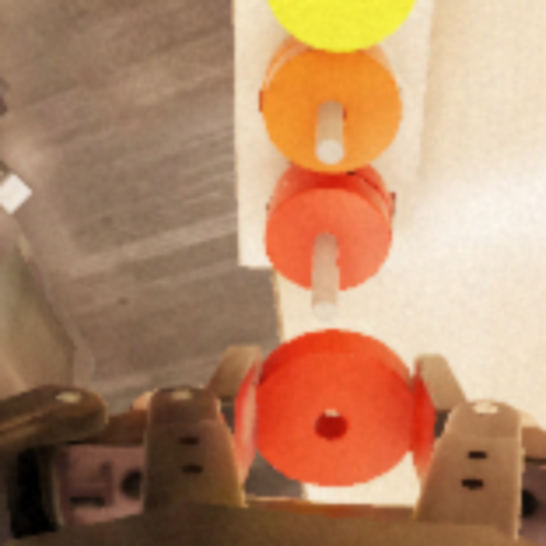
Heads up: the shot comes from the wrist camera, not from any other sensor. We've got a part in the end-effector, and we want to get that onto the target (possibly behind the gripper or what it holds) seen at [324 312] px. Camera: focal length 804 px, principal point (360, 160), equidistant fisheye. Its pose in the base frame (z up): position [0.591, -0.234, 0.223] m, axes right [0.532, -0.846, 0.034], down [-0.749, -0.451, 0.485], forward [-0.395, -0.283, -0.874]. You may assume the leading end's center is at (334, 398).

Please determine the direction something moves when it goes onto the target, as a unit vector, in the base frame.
[0.00, 0.00, -1.00]
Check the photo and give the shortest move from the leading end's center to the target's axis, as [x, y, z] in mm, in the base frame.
[-1.5, 1.7, 0.0]
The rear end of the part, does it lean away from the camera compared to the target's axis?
no
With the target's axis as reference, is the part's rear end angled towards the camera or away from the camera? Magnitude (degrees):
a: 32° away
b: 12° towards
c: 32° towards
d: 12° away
b
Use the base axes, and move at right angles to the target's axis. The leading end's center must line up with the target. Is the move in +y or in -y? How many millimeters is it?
1.7 mm +y
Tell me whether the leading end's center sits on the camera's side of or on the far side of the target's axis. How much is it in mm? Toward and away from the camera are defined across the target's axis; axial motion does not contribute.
0.5 mm to the camera's side
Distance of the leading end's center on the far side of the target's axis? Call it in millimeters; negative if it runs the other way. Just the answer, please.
-0.5
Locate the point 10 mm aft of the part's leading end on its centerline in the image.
(333, 423)
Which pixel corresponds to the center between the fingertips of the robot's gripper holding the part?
(334, 393)
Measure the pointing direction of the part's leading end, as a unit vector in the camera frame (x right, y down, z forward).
[-0.01, -0.29, 0.96]
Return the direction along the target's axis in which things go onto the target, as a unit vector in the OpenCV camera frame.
[-0.03, -0.48, 0.87]
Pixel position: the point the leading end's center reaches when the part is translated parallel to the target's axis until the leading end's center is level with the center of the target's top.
(333, 311)
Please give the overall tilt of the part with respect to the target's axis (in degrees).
12
